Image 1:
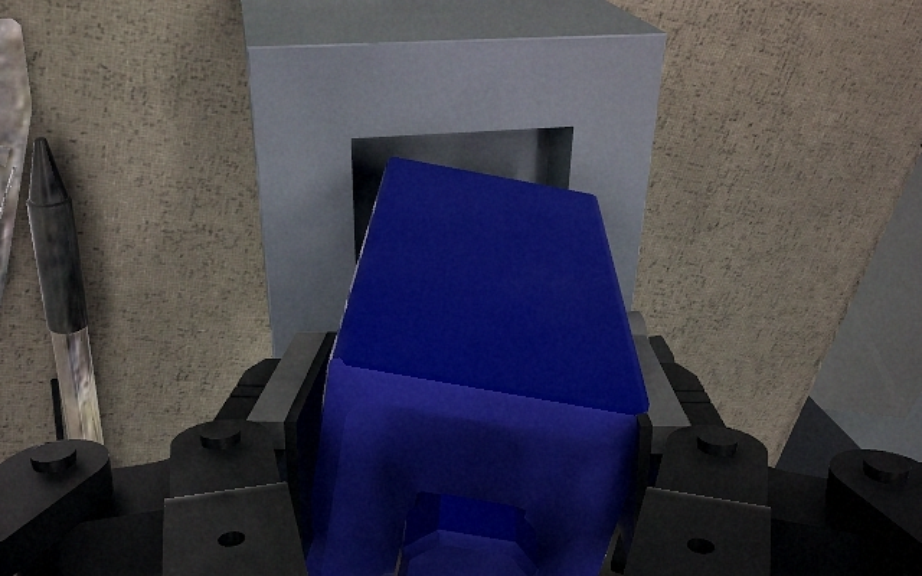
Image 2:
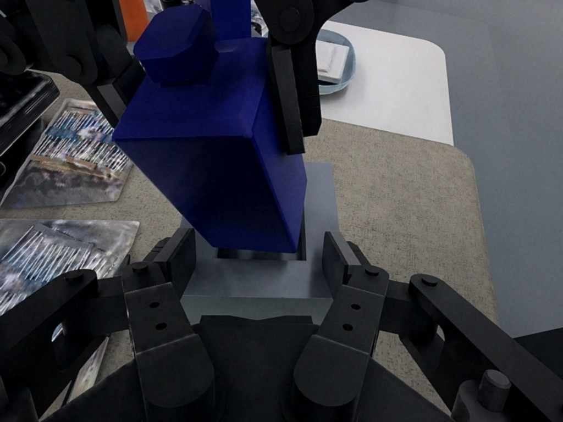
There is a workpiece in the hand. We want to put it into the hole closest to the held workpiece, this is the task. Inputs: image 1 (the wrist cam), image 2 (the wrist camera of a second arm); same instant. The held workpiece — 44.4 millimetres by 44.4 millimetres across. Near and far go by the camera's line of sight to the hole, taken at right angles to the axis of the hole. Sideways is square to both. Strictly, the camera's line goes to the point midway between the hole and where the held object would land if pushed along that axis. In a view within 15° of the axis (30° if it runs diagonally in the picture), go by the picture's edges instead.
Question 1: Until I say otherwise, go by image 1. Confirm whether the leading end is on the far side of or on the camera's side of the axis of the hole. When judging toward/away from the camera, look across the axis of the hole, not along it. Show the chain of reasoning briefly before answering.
Image 1: leading end at (473, 267), hole at (462, 235)
Image 2: leading end at (261, 212), hole at (261, 218)
Let g be the gap along the axis, d the offset away from image 1's camera, and s the offset to the right in image 1
s ≈ -1.3 mm
In image 1 it looks 7.2 mm out along the axis: 0.48 g + 0.88 d + 0.01 s = 7.2
In image 2 it looks 3.5 mm out along the axis: 0.5 g - 0.77 d + 0.39 s = 3.5
Solving: g = 11.2 mm, d = 2.1 mm
Answer: Far side
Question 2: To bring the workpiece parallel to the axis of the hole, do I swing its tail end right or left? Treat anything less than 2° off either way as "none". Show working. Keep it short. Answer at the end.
Leading end at (473, 267)
50 mm back along its center line: (468, 401)
If it were straight, that would be at (545, 397)
The difference has a component of 69.2 px left
At about 5.86 px/mm, that's 69.2 / 5.86 = 11.8 mm
Its tail end leans asin(11.8 / 50) = 14° that way, so its leading end points right
Answer: Right
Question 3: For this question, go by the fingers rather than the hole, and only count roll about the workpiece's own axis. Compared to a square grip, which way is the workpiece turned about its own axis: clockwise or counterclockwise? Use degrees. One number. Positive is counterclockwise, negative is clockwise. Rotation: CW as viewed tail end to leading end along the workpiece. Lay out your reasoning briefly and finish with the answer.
Across its leading end, its midline runs from (373, 249) to (573, 285)
Square in the fingers, that would run from (372, 266) to (575, 269)
So it's rolled about 11° clockwise
Answer: -11
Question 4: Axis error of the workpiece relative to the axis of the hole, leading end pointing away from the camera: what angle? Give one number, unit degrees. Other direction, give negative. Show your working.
Leading end at (473, 267)
50 mm back along its center line: (468, 401)
If it were straight, that would be at (545, 397)
The difference has a component of 27.2 px towards the camera
At about 4.62 px/mm, that's 27.2 / 4.62 = 5.9 mm
Its tail end leans asin(5.9 / 50) = 7° that way, so its leading end points away from the camera
Answer: 7
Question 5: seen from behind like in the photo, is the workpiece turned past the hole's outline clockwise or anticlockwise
clockwise
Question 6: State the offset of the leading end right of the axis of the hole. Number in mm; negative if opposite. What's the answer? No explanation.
-1.3
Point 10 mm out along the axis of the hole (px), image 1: (473, 254)
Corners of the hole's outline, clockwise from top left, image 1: (349, 137), (574, 124), (558, 319), (357, 340)
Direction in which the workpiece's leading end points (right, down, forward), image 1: [0.03, -0.47, 0.88]
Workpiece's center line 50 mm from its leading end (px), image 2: (228, 146)
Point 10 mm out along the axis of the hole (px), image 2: (261, 209)
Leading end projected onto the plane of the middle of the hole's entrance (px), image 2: (261, 222)
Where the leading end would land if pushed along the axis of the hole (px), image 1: (461, 245)
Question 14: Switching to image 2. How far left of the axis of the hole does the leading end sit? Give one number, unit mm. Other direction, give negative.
0.2
